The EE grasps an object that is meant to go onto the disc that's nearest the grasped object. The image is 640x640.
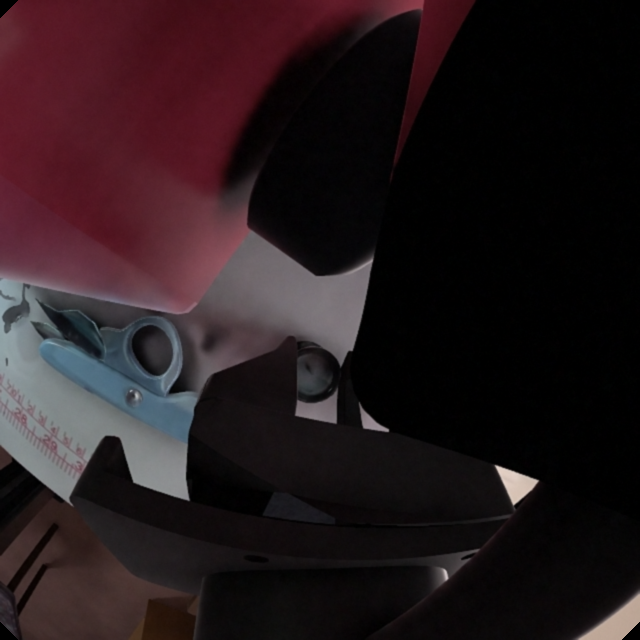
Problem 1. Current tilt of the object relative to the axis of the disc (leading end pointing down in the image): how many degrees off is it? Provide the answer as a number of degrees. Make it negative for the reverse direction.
-2
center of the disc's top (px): (305, 369)
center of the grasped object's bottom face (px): (312, 374)
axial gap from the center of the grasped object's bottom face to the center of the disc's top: 16 mm
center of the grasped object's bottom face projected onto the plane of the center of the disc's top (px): (304, 369)
